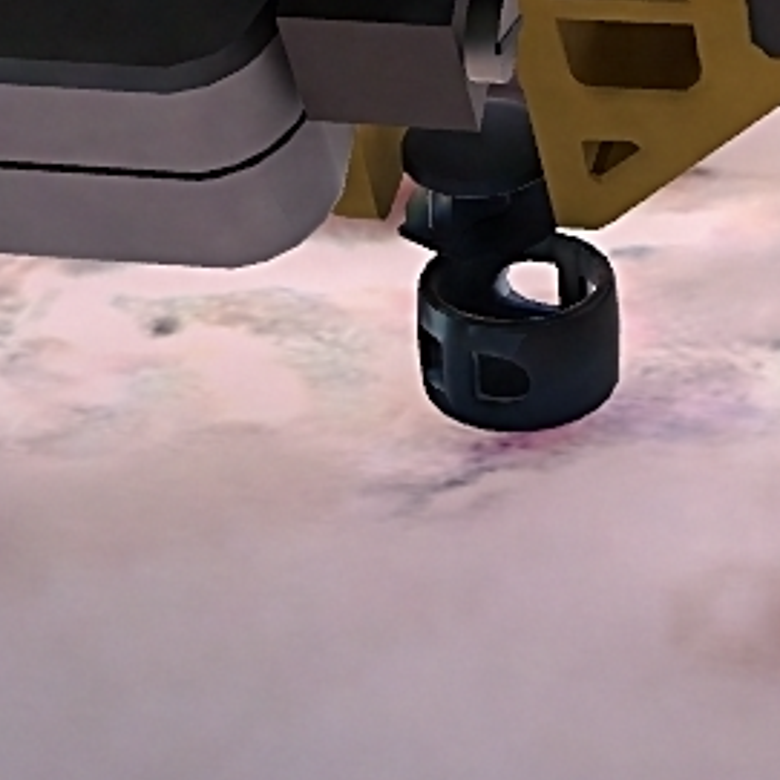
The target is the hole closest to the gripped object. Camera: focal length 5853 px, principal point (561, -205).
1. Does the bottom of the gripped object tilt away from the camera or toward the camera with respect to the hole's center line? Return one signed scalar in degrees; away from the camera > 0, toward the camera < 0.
+3.6
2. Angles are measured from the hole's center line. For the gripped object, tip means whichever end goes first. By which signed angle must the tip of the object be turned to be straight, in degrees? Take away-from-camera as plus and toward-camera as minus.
-3.6°
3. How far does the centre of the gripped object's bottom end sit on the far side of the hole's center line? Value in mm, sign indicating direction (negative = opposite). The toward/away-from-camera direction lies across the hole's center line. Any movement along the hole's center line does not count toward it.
+7.4
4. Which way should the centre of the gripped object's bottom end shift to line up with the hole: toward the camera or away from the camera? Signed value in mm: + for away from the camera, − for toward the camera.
-7.4
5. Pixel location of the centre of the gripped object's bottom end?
(484, 216)
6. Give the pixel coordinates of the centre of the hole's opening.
(516, 275)
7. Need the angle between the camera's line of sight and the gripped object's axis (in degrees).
56.1°
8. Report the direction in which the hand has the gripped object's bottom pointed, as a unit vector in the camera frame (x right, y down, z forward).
[0.06, 0.86, 0.50]
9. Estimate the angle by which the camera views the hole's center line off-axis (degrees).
59.1°
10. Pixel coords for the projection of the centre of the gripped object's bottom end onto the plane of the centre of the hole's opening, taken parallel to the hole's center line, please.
(485, 231)
